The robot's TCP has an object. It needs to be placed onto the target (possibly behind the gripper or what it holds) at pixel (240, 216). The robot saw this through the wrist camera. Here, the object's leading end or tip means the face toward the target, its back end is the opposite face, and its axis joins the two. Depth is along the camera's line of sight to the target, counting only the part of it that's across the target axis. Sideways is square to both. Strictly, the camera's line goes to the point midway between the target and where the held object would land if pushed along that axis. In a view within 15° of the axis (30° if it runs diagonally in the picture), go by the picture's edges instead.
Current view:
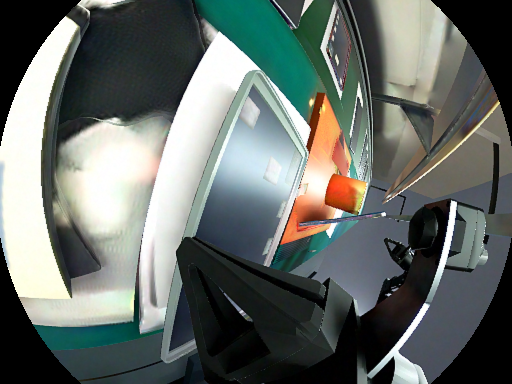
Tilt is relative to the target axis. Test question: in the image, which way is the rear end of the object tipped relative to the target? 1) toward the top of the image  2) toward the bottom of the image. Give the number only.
1
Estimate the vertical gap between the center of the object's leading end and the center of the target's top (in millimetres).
22.4 mm
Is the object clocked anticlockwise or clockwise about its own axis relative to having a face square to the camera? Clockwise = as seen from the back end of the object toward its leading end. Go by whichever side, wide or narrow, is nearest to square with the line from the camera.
anticlockwise
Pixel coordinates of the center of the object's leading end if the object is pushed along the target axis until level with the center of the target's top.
[229, 232]
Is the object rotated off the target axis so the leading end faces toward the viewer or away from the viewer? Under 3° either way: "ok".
toward
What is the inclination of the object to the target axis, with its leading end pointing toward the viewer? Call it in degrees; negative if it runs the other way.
6.7
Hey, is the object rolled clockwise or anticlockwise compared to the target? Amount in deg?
clockwise, 5.0°
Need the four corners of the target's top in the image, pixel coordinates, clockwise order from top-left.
[216, 29], [311, 129], [254, 291], [140, 335]
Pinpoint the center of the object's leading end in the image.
[245, 242]
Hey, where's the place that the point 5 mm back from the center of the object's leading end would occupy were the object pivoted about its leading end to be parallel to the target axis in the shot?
[248, 244]
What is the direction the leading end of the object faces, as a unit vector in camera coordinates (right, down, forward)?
[-0.83, -0.29, 0.47]
